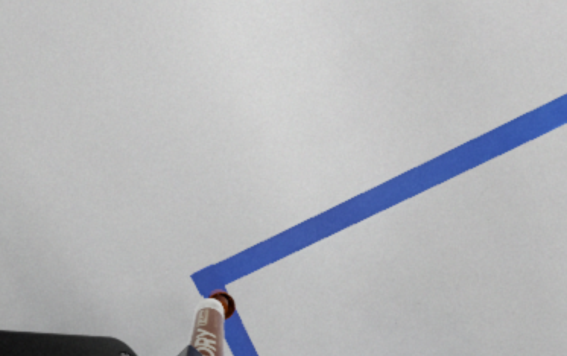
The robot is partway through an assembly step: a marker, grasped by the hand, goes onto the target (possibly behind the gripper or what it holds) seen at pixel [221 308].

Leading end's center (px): (209, 311)
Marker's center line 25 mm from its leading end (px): (207, 327)

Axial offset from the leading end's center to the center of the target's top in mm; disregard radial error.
Unclear from this far: about 1 to 23 mm. A closer look would help.

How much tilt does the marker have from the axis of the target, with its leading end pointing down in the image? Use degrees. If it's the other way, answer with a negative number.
-6

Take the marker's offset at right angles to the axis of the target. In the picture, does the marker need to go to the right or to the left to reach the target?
It needs to go to the right.

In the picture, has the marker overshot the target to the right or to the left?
It has overshot to the left.

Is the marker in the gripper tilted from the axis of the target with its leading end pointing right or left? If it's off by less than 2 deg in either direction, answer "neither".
Right

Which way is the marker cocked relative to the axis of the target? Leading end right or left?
Right
